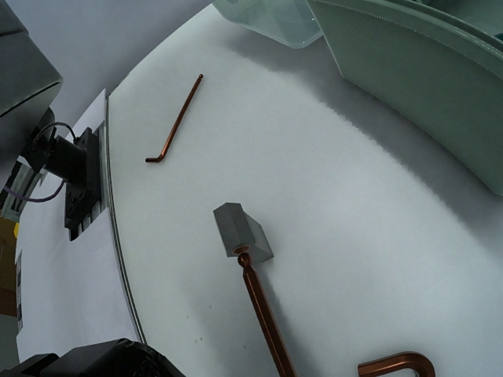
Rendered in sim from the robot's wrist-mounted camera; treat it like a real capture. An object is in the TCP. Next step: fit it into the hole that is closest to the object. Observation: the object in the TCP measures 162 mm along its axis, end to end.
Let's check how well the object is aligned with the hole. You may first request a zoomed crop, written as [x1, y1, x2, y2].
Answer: [190, 220, 290, 320]
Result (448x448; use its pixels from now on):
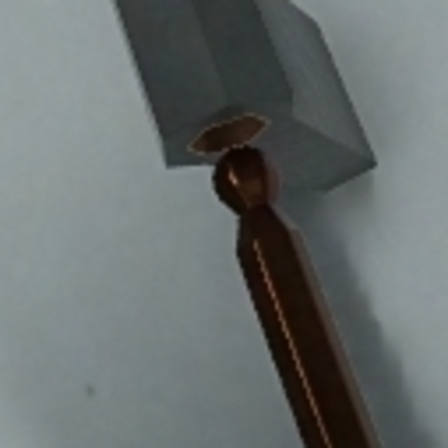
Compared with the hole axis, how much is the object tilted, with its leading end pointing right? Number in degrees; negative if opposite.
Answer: +1.5
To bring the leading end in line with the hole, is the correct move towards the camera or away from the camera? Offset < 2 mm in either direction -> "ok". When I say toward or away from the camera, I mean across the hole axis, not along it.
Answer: ok
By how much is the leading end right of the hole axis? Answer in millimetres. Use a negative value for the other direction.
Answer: +0.2
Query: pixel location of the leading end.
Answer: (236, 151)
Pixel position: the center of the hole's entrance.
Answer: (228, 135)
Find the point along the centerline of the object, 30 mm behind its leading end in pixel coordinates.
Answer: (313, 370)
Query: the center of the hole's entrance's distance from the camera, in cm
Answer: 14.3 cm
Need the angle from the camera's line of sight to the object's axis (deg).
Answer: 71.5°
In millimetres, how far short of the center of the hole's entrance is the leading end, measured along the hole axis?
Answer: 2.6 mm
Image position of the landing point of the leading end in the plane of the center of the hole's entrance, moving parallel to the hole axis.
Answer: (230, 134)
